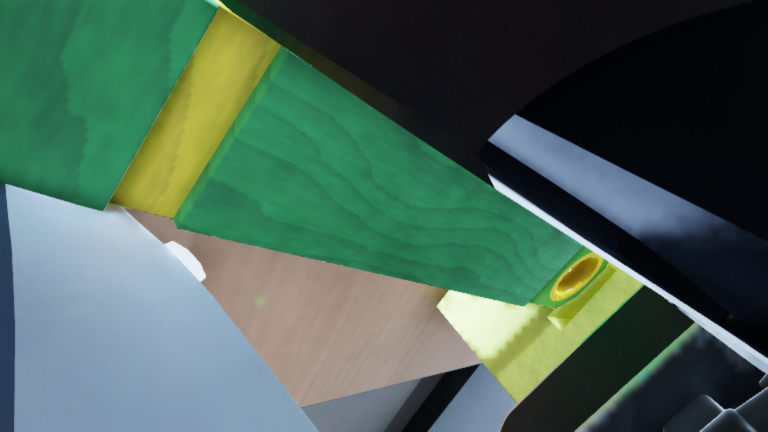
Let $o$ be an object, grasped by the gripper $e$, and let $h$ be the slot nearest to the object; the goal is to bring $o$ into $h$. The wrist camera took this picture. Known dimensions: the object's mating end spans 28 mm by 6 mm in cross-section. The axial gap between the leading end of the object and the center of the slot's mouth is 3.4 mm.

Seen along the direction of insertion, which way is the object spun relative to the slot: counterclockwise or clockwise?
It's spun clockwise.

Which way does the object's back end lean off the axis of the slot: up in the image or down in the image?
up

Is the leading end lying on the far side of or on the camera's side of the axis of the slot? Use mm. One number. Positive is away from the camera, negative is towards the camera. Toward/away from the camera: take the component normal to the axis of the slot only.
-2.0

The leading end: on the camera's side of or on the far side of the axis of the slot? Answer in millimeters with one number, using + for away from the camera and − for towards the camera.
-2.0

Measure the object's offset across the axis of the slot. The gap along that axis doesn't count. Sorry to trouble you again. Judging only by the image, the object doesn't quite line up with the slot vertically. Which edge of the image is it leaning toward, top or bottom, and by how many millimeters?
Top, 6.5 mm

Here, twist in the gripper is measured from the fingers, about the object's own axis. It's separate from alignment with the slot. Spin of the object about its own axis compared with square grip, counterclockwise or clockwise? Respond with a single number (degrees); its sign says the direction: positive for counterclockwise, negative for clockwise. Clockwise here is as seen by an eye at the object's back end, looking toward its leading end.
-1

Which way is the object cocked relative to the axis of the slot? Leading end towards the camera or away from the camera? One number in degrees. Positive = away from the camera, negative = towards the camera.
1
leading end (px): [584, 276]
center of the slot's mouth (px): [580, 294]
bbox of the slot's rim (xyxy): [547, 257, 616, 331]
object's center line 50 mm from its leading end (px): [522, 250]
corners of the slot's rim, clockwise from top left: [600, 257], [616, 270], [561, 331], [547, 317]
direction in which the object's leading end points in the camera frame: [0.64, 0.23, 0.73]
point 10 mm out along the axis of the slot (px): [569, 293]
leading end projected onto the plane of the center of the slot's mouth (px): [588, 277]
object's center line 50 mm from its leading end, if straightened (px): [516, 263]
